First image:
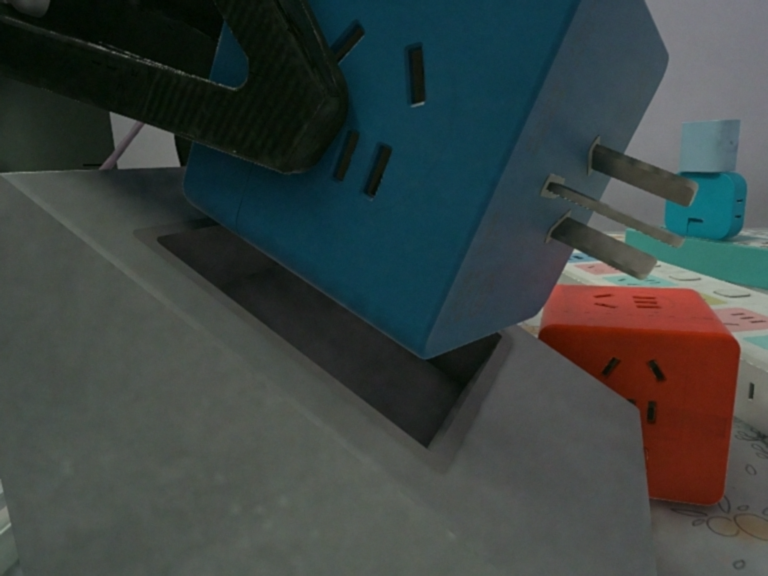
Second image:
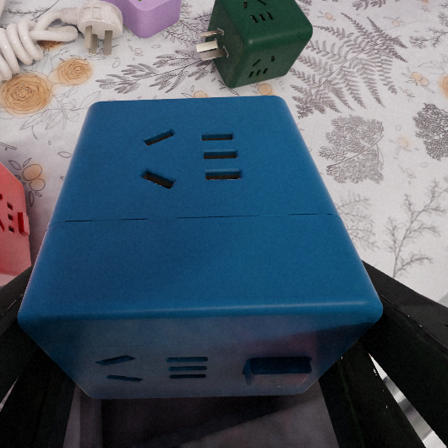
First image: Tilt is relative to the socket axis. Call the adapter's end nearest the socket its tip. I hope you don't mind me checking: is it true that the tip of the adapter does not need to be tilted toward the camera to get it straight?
Yes

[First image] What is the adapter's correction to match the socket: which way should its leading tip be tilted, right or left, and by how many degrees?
Left, 8 degrees

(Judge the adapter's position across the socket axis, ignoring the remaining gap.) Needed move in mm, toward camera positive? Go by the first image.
-4 mm
